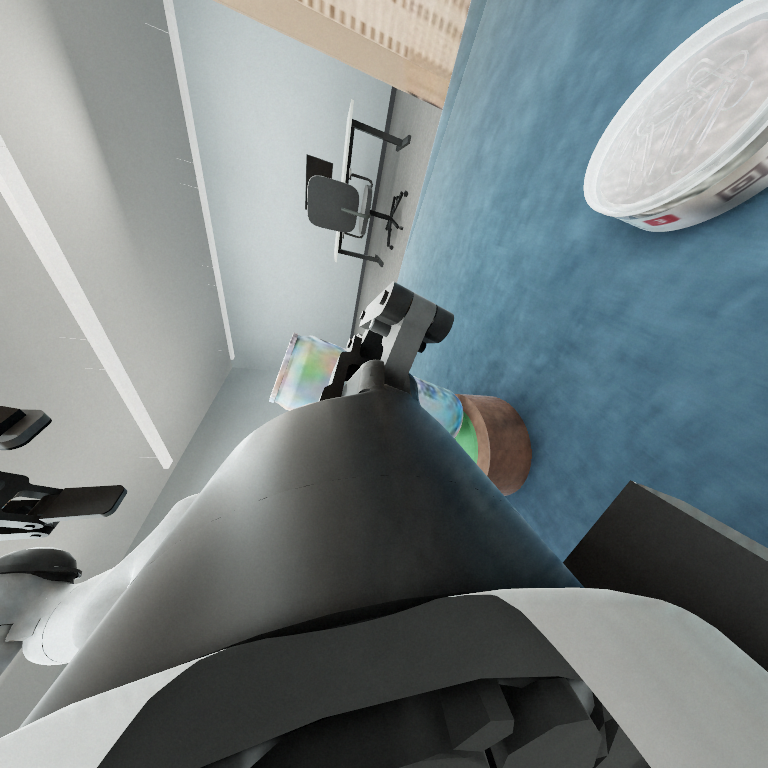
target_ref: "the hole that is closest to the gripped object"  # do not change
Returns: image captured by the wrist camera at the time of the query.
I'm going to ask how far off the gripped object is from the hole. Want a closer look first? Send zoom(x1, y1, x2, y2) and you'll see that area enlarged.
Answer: zoom(230, 240, 540, 550)
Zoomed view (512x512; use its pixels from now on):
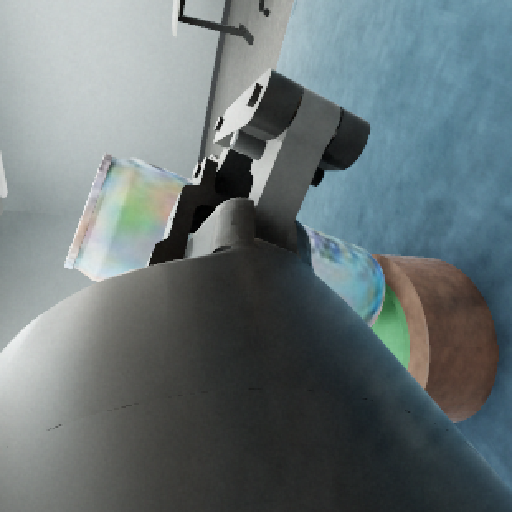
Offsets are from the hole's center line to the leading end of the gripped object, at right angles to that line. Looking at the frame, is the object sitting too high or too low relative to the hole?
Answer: Too high
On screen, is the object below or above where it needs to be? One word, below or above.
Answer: above
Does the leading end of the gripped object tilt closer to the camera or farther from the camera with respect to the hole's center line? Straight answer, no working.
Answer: farther
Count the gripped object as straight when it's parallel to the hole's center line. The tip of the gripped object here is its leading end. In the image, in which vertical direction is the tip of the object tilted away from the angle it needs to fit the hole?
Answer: Down
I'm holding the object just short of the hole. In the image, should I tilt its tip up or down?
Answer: Up
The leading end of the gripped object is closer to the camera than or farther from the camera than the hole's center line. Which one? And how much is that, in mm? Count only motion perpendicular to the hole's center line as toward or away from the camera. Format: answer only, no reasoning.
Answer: farther, 1.4 mm
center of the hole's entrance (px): (367, 336)
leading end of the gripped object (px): (351, 295)
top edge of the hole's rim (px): (365, 282)
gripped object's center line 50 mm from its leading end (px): (280, 272)
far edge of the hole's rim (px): (339, 333)
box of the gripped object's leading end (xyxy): [323, 253, 386, 340]
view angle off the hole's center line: 56 degrees
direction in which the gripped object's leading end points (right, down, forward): [0.86, 0.31, 0.40]
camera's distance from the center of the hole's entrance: 23.0 cm
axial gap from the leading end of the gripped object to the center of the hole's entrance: 8.3 mm
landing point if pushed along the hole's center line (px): (364, 295)
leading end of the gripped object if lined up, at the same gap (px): (354, 336)
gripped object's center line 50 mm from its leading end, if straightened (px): (270, 292)
